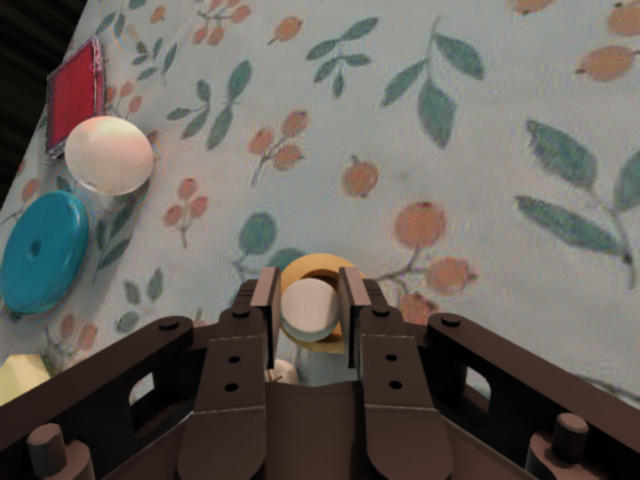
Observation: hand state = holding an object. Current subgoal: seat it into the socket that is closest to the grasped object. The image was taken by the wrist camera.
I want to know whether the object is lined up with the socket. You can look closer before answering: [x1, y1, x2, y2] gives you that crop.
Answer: [240, 210, 420, 390]
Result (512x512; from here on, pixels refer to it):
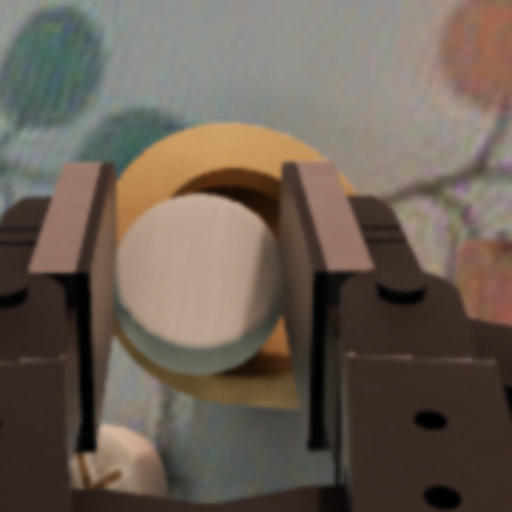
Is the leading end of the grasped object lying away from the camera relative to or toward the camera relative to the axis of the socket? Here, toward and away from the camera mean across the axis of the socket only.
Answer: Toward
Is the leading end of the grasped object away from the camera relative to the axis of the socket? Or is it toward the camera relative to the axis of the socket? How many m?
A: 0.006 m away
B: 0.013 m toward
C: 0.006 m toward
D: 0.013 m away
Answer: B
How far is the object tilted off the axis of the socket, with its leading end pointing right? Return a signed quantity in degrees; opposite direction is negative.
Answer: 8
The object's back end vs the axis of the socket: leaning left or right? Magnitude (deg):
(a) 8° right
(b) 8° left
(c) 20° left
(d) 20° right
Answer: b
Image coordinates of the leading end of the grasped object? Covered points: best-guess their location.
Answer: [199, 296]
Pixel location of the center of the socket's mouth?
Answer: [240, 242]
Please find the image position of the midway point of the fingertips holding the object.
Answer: [199, 247]
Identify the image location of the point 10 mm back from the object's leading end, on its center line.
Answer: [198, 268]
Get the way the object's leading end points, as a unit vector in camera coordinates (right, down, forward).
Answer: [-0.02, 0.54, 0.84]
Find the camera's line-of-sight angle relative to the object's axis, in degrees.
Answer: 22°
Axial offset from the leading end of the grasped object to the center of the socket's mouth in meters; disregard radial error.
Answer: 0.005 m
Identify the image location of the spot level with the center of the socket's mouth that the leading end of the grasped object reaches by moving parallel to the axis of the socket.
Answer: [195, 308]
